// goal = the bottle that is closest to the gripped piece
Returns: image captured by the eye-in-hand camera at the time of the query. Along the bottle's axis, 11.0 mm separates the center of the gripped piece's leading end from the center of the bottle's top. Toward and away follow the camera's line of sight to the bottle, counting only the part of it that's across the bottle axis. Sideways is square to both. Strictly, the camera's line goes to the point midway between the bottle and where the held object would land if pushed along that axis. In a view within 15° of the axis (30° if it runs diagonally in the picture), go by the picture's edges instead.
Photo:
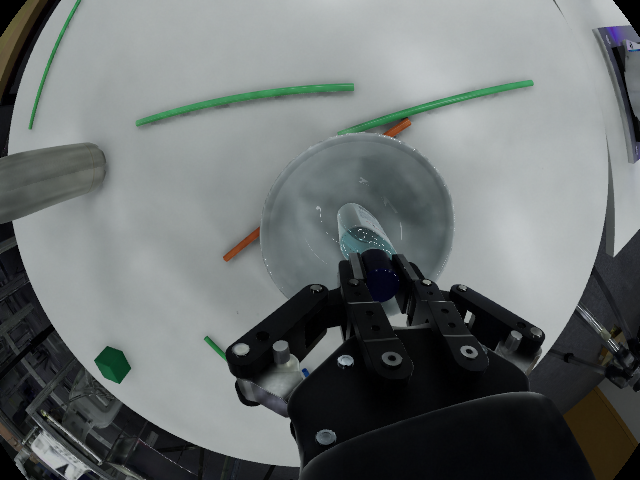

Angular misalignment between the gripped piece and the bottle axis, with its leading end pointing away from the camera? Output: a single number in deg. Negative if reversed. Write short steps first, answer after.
If it were straight, the gripped piece would be seen about 27° from end-on
It's seen about 32° from end-on
Its back end leans 32 - 27 = 5° farther from the camera, so its leading end points closer to the camera
Answer: -5
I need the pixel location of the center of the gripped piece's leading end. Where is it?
x=372, y=264
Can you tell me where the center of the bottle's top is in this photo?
x=371, y=257
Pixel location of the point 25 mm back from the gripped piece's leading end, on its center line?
x=379, y=285
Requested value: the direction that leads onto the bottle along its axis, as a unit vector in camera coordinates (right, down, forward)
[0.04, -0.33, 0.94]
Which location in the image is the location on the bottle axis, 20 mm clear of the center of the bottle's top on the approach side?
x=375, y=269
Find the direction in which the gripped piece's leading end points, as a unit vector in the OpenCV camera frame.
[0.02, -0.42, 0.91]
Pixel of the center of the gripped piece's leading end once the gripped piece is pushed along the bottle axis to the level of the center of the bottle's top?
x=370, y=257
